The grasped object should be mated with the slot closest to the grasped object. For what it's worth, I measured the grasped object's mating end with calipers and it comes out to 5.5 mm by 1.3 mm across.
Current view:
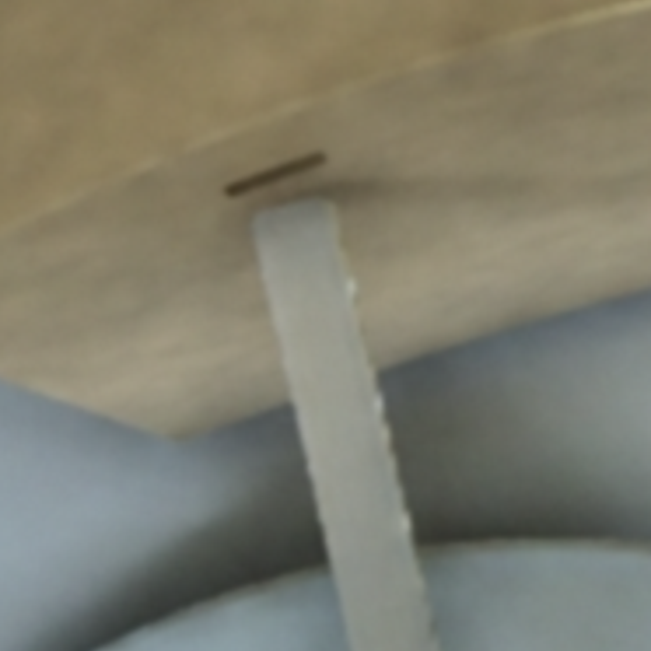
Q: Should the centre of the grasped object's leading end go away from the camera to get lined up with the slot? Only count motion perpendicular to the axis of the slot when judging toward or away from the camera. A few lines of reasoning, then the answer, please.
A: Leading end at (290,206), slot at (275,174)
Gap along the axis ≈ 0.8 mm
Pushed straight in, it lands at (287,196)
Its miss has a component of 24.4 px away from the camera
Scale that way ≈ 5.61 px/mm
Offset = 24.4 / 5.61 = 4.3 mm
So: No
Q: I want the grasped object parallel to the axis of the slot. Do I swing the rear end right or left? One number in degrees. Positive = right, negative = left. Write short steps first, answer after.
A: Leading end at (290,206)
20 mm back along its center line: (357,497)
If it were straight, that would be at (386,488)
The difference has a component of 31.0 px left
At about 16.21 px/mm, that's 31.0 / 16.21 = 1.9 mm
Its rear end leans asin(1.9 / 20) = 5° that way, so its leading end points right
So: 5
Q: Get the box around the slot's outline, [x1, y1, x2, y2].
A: [219, 150, 329, 198]
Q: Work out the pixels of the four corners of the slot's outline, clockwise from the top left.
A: (219,188), (322,150), (329,161), (229,198)
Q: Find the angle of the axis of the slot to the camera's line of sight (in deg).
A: 68
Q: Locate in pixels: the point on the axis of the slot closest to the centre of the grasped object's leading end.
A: (278,185)
